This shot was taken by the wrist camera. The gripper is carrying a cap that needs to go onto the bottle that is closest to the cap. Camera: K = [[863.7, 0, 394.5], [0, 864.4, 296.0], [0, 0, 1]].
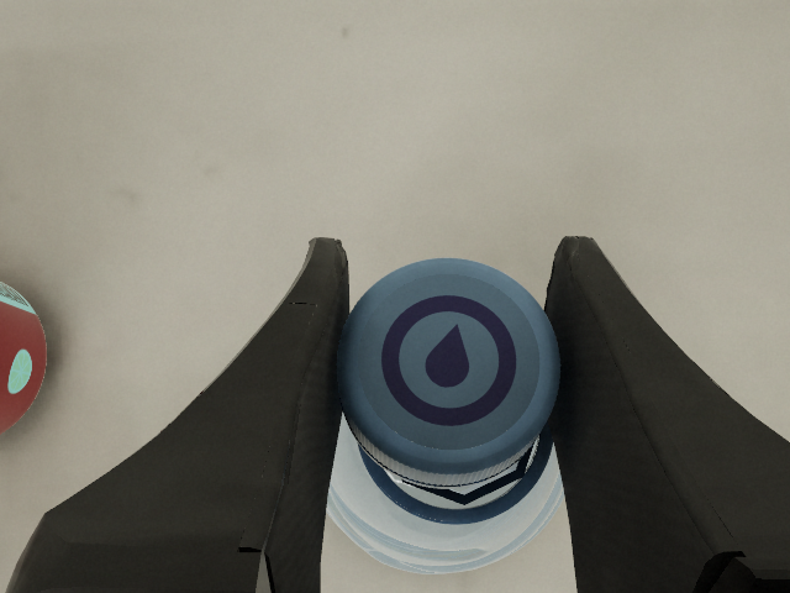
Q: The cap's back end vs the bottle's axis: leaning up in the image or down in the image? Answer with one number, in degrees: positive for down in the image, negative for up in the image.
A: -9
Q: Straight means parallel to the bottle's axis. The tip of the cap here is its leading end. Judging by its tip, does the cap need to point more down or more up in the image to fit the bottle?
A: up
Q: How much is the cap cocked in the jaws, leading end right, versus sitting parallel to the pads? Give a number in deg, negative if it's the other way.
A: 0
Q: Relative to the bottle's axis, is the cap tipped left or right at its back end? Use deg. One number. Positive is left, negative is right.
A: 0
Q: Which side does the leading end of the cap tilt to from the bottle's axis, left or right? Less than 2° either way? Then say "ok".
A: ok
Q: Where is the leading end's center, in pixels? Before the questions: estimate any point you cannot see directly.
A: [444, 382]
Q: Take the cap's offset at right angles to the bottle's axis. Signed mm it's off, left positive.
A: 2 mm
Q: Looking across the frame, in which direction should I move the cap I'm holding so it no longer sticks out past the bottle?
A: To the right.
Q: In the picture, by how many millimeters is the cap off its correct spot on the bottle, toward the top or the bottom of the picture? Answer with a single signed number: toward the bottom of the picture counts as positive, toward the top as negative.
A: -5 mm
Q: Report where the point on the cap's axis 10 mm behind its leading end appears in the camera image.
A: [447, 365]
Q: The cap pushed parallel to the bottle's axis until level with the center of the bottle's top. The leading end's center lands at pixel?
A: [443, 384]
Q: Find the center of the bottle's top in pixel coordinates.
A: [459, 418]
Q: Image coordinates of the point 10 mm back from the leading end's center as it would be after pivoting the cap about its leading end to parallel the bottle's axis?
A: [447, 376]
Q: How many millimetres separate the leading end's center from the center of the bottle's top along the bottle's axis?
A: Can't tell exactly when looking along the axis: probably 0 to 9 mm. A look from the side would help.
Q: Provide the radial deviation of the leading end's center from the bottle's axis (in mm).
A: 6 mm
